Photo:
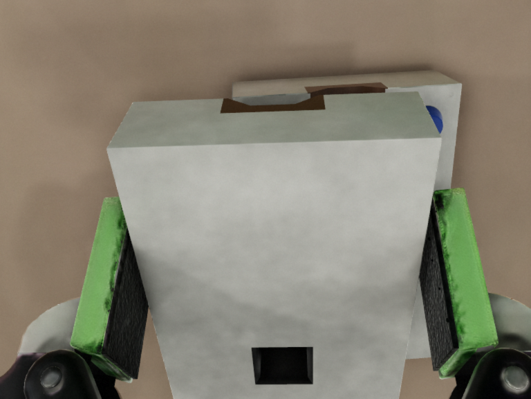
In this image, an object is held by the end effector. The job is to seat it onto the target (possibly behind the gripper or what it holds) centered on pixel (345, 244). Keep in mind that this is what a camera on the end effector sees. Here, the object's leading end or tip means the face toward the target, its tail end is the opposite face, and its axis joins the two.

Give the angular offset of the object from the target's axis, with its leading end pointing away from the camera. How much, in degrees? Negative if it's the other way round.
-10
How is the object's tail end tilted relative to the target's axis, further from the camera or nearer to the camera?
further
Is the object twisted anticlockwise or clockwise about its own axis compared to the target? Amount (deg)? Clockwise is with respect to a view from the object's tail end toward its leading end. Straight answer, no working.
0°
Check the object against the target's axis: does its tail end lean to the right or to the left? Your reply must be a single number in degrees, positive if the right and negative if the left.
-8
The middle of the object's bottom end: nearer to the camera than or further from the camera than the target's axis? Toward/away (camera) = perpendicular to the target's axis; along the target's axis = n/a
nearer
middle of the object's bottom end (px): (281, 258)
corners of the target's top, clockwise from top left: (230, 96), (464, 82), (433, 358), (251, 372)
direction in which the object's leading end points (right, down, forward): [0.03, -0.58, 0.81]
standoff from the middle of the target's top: 16.8 mm
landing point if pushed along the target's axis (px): (276, 231)
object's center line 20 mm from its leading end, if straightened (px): (287, 299)
